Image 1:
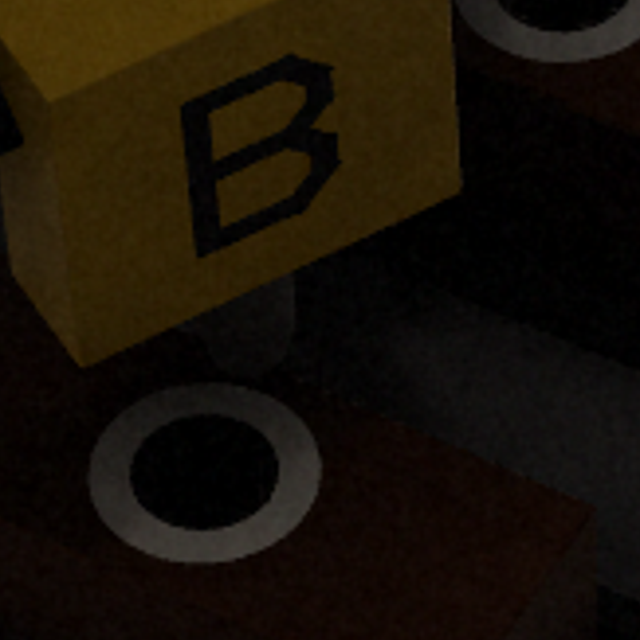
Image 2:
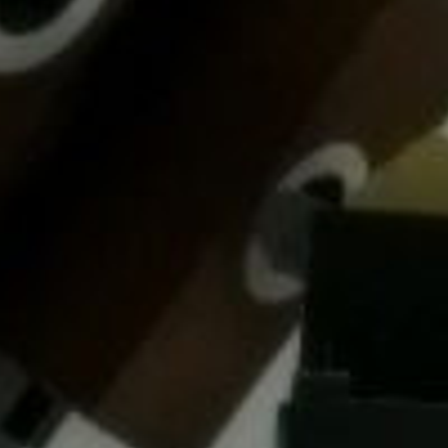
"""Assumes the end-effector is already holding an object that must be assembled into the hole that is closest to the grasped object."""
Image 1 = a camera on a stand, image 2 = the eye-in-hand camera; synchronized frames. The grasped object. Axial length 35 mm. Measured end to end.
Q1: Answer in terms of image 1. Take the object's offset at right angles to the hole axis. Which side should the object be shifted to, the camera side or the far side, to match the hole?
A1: The camera side, 7.8 mm.

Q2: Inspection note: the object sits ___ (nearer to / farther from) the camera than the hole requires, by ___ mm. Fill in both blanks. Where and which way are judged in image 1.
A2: Farther from, 7.8 mm

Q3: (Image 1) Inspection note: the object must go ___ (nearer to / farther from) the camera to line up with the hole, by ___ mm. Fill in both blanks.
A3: Nearer to, 7.8 mm

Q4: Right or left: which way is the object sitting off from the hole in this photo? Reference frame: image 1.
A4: right

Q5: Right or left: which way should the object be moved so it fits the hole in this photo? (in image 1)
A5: left
